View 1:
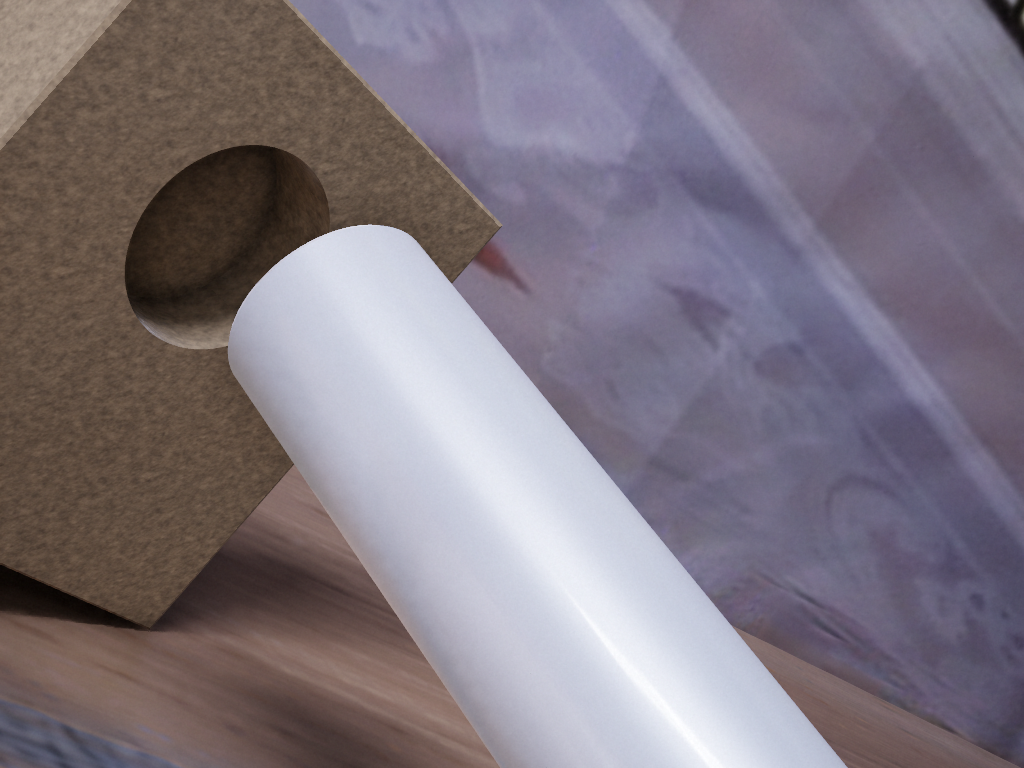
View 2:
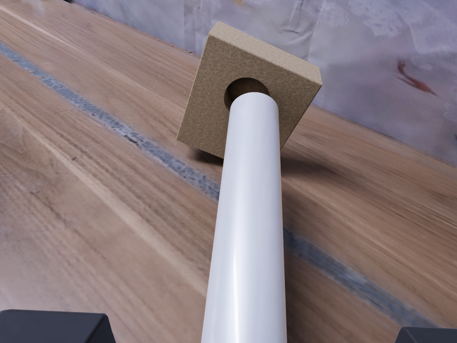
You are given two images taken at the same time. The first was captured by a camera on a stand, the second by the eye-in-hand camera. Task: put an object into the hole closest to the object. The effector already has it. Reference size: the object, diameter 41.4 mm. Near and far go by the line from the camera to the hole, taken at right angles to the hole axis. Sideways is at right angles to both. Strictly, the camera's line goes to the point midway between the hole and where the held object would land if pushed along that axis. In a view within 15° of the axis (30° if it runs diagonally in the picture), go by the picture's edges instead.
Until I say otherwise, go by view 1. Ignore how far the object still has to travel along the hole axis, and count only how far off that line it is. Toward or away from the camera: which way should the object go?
Toward the camera

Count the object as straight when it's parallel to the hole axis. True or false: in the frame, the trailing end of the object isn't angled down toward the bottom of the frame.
False

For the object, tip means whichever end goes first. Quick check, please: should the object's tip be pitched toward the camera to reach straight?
No
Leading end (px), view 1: [325, 307]
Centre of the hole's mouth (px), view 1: [231, 250]
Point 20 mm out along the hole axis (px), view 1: [284, 301]
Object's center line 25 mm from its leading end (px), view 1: [394, 400]
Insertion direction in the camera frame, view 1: [-0.60, -0.52, 0.62]
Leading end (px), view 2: [254, 111]
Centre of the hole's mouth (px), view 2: [246, 100]
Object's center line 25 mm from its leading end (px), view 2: [253, 131]
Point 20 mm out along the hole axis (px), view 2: [244, 110]
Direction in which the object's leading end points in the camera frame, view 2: [0.08, -0.78, 0.62]
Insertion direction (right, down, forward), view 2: [0.16, -0.64, 0.75]
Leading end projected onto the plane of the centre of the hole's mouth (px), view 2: [256, 100]
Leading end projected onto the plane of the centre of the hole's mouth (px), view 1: [268, 254]

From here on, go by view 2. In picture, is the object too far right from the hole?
Yes

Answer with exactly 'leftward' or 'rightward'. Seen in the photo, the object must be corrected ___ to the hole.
leftward
